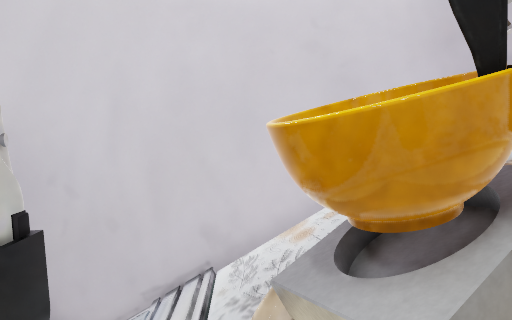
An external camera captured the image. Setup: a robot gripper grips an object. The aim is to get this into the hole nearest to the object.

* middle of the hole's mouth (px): (407,225)
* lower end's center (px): (402,211)
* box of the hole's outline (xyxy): [334, 182, 500, 278]
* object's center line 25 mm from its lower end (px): (392,162)
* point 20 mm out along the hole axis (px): (389,192)
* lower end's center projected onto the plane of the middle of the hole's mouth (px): (411,228)
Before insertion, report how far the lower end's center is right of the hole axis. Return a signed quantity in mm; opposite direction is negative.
1.0
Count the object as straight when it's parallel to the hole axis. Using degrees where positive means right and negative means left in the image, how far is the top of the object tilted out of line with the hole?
17°
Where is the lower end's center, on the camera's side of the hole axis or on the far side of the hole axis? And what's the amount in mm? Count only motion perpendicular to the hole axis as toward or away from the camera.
5.0 mm to the camera's side
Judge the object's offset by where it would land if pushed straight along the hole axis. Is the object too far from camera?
No
